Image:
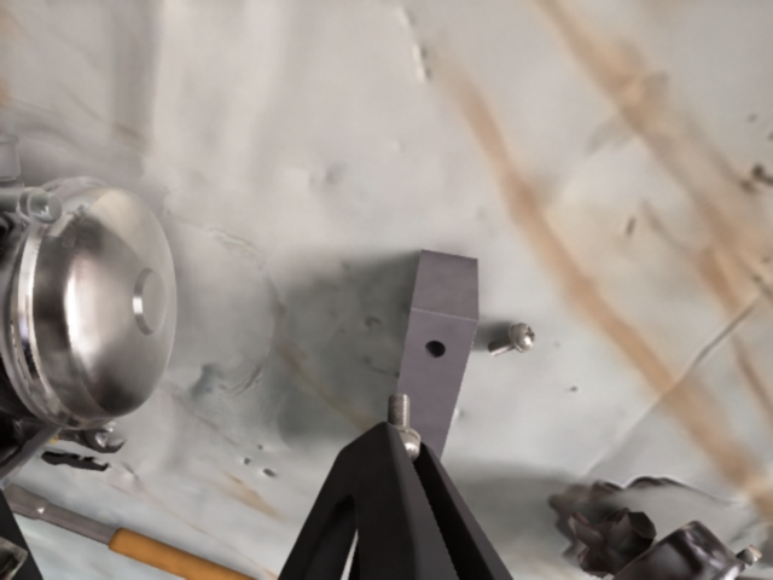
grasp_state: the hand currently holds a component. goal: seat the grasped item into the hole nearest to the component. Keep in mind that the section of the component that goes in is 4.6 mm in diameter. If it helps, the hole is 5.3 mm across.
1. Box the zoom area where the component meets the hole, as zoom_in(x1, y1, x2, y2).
zoom_in(330, 310, 500, 480)
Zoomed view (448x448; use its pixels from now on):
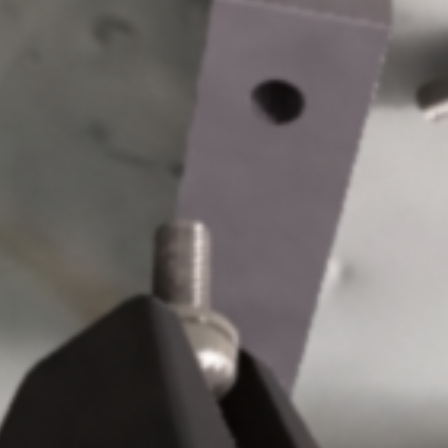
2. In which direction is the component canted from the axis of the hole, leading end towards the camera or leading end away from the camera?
Towards
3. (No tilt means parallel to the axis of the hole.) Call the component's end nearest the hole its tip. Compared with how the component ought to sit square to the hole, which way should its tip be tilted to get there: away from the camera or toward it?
Away from the camera
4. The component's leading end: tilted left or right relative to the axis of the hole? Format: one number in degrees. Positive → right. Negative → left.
-6.3
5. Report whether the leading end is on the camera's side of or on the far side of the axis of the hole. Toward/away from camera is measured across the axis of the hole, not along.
Camera's side
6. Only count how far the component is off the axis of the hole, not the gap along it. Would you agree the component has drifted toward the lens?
Yes
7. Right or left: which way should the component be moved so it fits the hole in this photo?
right
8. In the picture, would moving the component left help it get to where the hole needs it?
No
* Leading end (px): [182, 233]
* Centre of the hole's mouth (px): [276, 102]
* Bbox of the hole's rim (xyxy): [248, 79, 305, 124]
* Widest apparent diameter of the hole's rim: 57 px
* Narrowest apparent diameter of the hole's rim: 44 px
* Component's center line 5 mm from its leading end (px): [180, 283]
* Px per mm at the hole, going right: 10.5
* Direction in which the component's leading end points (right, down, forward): [0.04, -0.63, 0.77]
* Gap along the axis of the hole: 20.5 mm
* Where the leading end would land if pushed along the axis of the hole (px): [207, 81]
